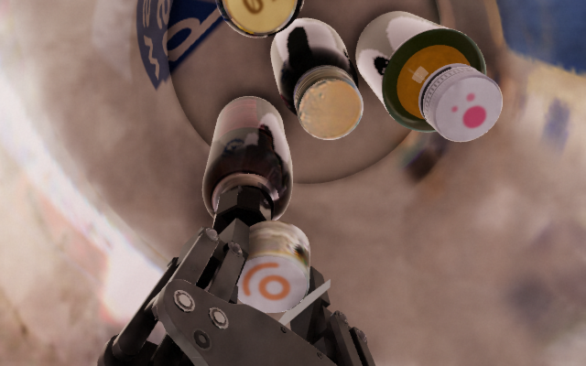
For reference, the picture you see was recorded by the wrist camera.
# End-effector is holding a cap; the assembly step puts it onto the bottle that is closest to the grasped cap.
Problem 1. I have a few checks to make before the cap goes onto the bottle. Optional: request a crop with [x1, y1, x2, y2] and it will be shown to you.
[190, 140, 400, 350]
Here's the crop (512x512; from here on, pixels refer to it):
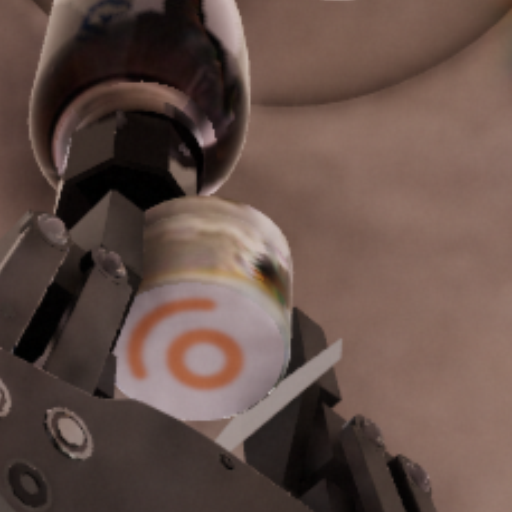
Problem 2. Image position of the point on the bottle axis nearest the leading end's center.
(120, 260)
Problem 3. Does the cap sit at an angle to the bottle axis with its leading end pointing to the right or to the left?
Right
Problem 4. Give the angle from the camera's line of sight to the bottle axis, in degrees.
35 degrees
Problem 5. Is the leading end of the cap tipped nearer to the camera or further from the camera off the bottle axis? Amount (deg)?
Further, 1 degree
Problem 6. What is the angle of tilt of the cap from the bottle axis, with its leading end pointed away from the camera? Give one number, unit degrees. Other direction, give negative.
1
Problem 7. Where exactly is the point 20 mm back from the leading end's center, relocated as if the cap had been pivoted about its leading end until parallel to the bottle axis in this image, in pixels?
(203, 350)
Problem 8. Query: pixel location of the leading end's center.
(201, 271)
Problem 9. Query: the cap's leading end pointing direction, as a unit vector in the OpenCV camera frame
[0.00, -0.46, 0.89]
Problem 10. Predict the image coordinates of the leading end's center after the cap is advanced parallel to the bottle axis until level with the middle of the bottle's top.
(200, 229)
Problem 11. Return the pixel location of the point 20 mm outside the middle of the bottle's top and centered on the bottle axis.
(118, 288)
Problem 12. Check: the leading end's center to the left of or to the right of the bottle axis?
Right
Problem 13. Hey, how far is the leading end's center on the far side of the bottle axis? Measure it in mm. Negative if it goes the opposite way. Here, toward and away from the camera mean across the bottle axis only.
2
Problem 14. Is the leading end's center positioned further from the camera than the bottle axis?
Yes
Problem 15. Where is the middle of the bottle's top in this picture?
(124, 218)
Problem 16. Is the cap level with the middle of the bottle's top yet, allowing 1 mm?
No
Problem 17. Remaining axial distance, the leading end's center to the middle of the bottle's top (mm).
13 mm
